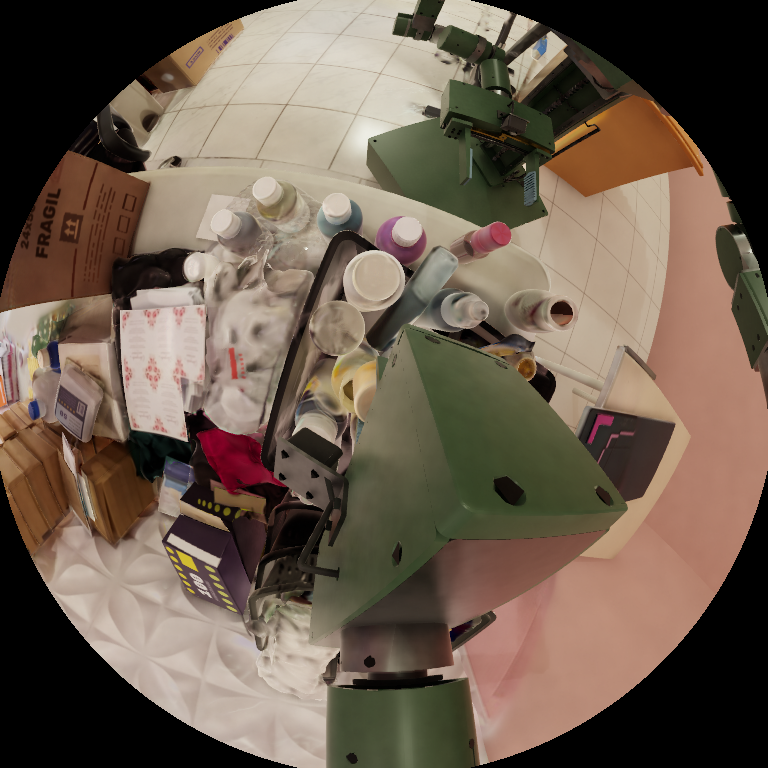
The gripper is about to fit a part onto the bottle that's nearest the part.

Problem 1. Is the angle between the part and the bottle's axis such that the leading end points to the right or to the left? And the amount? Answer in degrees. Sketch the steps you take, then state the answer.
Leading end at (377, 382)
10 mm back along its center line: (378, 388)
If it were straight, that would be at (378, 385)
The difference has a component of 0.3 px to the right
At about 1.31 px/mm, that's 0.3 / 1.31 = 0.2 mm
Its tail end leans asin(0.2 / 10) = 1° that way, so its leading end points to the left
Answer: 1 degree left
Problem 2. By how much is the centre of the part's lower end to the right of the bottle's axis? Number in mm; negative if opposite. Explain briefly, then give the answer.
Leading end at (377, 382), bottle at (358, 396)
Gap along the axis ≈ 8.4 mm
Pushed straight on, it lands at (376, 379)
Its miss has a component of 19.6 px to the right
Scale that way ≈ 1.2 px/mm
Offset = 19.6 / 1.2 = 16.3 mm
Answer: +16.3
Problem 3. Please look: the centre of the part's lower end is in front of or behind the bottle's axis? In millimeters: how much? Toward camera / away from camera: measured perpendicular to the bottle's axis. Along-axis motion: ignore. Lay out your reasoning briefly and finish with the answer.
Leading end at (377, 382), bottle at (358, 396)
Gap along the axis ≈ 8.4 mm
Pushed straight on, it lands at (376, 379)
Its miss has a component of 15.3 px toward the viewer
Scale that way ≈ 1.15 px/mm
Offset = 15.3 / 1.15 = 13.3 mm
Answer: 13.3 mm in front
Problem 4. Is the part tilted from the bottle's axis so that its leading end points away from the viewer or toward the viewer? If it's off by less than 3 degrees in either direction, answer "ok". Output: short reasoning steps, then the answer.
If it were straight, the part would be seen about 16° from end-on
It's seen about 31° from end-on
Its tail end leans 31 - 16 = 15° away from the viewer, so its leading end points toward the viewer
Answer: Toward
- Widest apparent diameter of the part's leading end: 50 px
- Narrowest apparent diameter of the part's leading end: 42 px
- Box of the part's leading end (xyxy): [352, 359, 402, 402]
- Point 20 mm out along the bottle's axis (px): (358, 404)
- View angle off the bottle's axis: 19 degrees
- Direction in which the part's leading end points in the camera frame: [-0.13, -0.51, 0.85]
